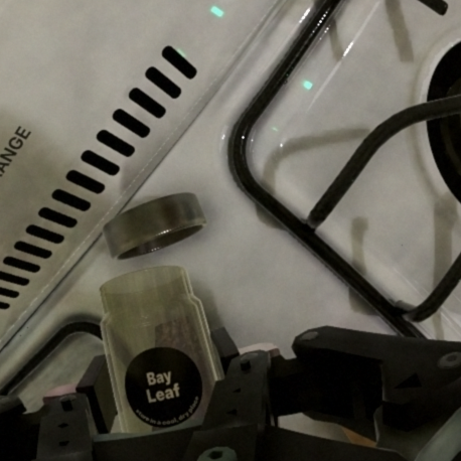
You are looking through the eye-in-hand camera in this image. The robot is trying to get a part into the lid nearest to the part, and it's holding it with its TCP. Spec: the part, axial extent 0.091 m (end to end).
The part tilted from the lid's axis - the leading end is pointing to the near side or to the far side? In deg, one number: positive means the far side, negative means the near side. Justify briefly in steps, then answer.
If it were straight, the part would be seen about 87° from end-on
It's seen about 76° from end-on
Its back end leans 87 - 76 = 11° to the near side, so its leading end points to the far side
Answer: 11
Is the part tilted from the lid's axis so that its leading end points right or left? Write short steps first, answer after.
Leading end at (142, 281)
50 mm back along its center line: (170, 395)
If it were straight, that would be at (182, 387)
The difference has a component of 12.5 px left
At about 2.49 px/mm, that's 12.5 / 2.49 = 5.0 mm
Its back end leans asin(5.0 / 50) = 6° that way, so its leading end points right
Answer: Right
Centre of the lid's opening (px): (160, 243)
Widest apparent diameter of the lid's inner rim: 92 px
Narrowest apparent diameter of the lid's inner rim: 11 px
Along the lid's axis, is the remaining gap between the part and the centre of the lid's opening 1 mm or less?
No
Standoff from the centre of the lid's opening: 12.5 mm
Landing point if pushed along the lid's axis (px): (133, 254)
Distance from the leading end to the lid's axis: 12.8 mm
